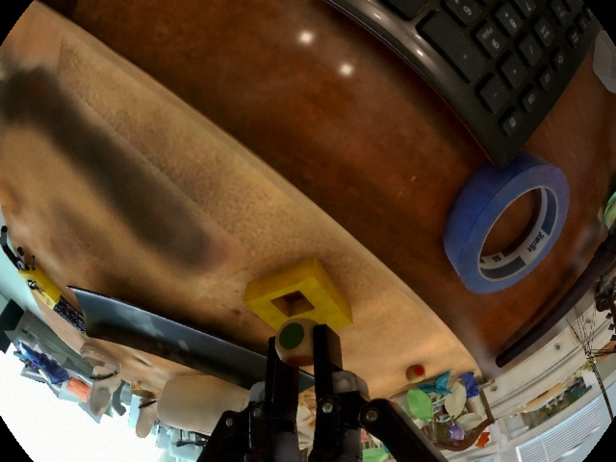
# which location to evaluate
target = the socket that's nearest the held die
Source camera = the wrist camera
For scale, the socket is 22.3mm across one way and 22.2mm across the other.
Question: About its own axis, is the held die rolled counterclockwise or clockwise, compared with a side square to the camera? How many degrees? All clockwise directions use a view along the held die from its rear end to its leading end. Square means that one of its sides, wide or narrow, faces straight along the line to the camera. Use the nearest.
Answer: 29 degrees counterclockwise
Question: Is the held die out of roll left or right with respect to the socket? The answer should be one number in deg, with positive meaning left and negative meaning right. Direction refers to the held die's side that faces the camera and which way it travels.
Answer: -1
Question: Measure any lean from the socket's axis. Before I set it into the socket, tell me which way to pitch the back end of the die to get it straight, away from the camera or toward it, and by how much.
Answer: Toward the camera by 4°
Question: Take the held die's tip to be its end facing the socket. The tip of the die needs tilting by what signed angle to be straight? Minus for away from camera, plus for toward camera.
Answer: -4°
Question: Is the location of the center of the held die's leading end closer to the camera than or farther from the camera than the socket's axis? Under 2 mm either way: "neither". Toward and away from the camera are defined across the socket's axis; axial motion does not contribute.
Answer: closer
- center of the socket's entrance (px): (292, 304)
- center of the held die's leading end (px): (301, 326)
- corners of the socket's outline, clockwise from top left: (268, 300), (298, 289), (316, 308), (287, 317)
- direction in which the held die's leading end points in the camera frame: [-0.01, -0.64, 0.76]
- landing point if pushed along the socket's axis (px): (301, 294)
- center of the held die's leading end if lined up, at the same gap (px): (291, 335)
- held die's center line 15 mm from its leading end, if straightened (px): (301, 349)
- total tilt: 4 degrees
